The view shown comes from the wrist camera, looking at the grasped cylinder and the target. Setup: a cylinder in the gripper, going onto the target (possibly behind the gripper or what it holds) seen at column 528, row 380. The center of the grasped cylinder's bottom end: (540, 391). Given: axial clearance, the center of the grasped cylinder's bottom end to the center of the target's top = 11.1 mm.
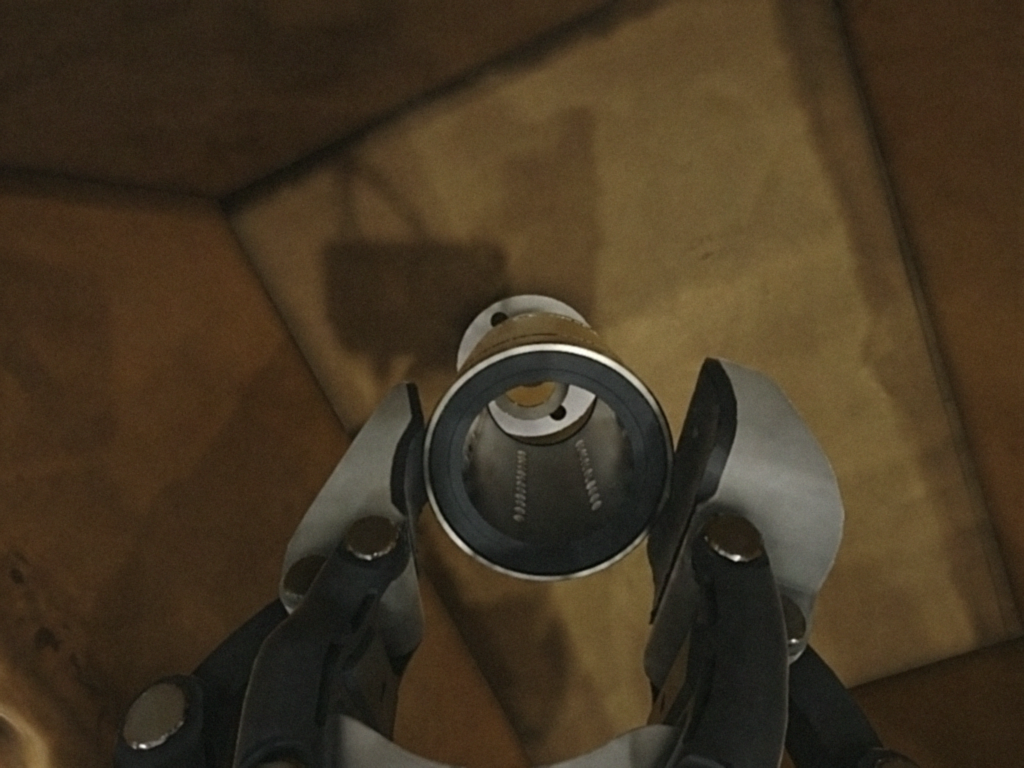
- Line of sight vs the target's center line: 14°
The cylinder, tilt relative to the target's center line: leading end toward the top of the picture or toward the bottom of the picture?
Down
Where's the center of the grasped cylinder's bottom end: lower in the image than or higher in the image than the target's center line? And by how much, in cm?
0.06 cm lower
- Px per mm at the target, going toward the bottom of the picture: 2.8
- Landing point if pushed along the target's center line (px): (540, 382)
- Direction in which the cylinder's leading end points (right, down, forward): [0.03, -0.21, 0.98]
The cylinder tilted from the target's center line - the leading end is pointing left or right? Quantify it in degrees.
1° left
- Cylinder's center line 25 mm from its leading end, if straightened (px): (541, 415)
